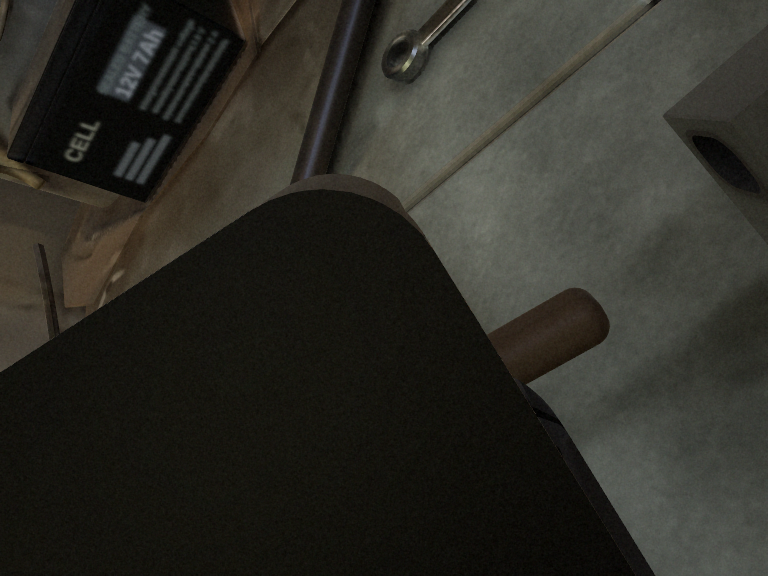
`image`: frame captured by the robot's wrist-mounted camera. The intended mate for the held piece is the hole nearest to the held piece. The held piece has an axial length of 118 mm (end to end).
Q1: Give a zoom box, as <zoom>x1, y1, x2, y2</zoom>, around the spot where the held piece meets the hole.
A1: <zoom>418, 40, 768, 390</zoom>
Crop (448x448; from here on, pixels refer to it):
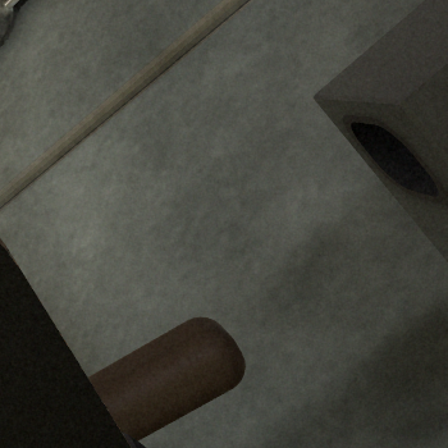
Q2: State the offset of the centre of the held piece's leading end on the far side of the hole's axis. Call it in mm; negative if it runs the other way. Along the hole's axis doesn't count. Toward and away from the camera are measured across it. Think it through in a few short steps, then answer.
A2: Leading end at (232, 340), hole at (392, 158)
Gap along the axis ≈ 30.2 mm
Pushed straight in, it lands at (403, 203)
Its miss has a component of 23.5 px to the far side
Scale that way ≈ 1.78 px/mm
Offset = 23.5 / 1.78 = 13.2 mm
Answer: +13.2
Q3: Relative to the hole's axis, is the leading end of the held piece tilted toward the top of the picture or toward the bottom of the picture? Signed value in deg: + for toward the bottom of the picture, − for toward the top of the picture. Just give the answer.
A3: +10
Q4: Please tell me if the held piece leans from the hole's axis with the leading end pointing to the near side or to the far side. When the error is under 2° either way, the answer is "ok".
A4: far side
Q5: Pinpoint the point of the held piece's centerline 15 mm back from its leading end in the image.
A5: (143, 390)
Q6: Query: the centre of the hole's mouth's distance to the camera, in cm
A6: 12.8 cm
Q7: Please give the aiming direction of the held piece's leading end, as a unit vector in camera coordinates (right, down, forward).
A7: [0.84, -0.51, -0.17]
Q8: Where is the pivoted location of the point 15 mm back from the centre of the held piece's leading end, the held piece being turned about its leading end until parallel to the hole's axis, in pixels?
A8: (154, 403)
